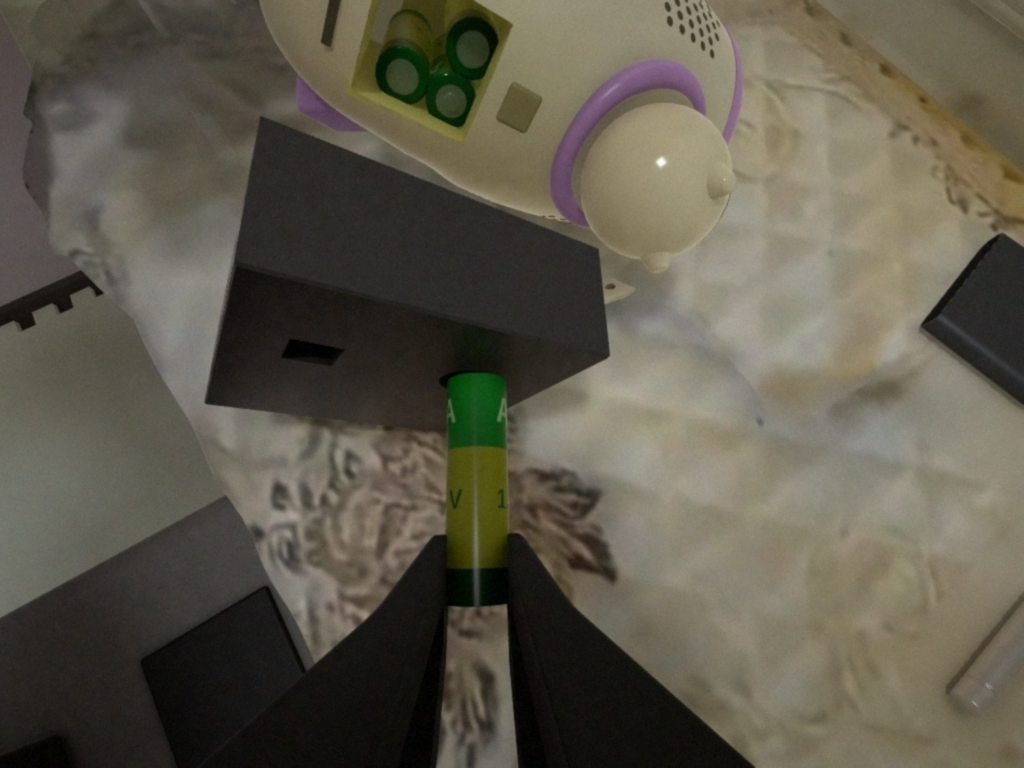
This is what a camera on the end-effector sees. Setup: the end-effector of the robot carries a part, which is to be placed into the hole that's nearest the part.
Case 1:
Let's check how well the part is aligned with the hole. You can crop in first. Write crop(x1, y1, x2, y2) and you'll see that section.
crop(350, 230, 690, 570)
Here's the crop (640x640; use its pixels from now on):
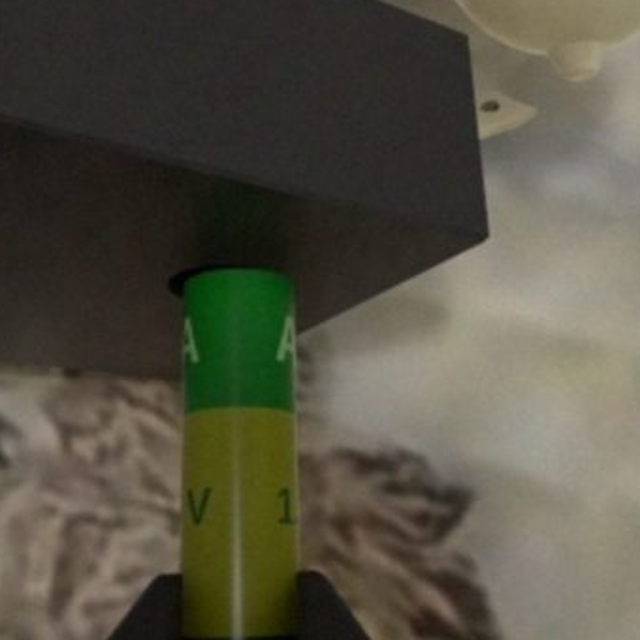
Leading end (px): (239, 276)
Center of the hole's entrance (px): (224, 285)
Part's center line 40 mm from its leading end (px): (239, 605)
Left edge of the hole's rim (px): (166, 286)
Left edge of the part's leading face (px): (184, 276)
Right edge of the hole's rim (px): (282, 285)
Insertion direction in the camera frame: [-0.03, -0.94, 0.34]
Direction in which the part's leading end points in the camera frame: [-0.02, -0.95, 0.31]
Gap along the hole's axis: 2 mm
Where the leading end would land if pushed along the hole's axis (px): (238, 263)
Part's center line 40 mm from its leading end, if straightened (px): (242, 605)
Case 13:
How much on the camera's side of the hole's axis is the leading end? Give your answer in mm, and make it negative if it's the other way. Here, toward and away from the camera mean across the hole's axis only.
8
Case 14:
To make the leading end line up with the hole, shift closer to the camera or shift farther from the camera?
Farther
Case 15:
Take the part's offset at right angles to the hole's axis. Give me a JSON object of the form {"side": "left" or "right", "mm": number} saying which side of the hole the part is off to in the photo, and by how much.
{"side": "right", "mm": 2}
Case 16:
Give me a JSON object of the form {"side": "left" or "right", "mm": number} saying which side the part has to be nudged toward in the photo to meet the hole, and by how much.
{"side": "left", "mm": 2}
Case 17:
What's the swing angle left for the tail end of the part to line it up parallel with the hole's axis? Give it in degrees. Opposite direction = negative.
0
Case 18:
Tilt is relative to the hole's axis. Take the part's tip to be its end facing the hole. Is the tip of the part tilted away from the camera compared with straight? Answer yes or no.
no
